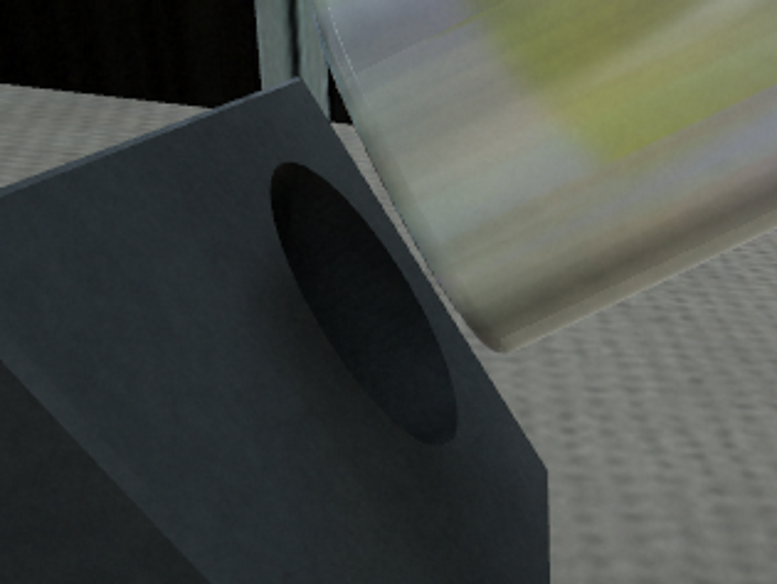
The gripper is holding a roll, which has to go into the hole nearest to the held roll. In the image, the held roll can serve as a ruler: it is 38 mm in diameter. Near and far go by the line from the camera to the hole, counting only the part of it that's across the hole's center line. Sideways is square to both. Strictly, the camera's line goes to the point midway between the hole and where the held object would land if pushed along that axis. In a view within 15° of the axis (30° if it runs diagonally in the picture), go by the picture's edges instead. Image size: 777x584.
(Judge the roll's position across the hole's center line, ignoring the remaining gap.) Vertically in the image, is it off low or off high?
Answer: High
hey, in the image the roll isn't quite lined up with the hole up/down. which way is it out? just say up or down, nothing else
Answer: up
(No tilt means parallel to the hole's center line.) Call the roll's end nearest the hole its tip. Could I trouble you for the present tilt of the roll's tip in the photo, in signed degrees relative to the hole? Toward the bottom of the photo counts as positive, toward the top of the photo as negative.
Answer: -2°
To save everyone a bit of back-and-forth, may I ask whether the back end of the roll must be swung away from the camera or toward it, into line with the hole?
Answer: Toward
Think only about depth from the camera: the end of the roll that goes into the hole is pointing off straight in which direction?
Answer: Toward the camera
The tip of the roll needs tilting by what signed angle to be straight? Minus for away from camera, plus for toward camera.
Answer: -6°
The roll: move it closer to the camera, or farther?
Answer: Farther
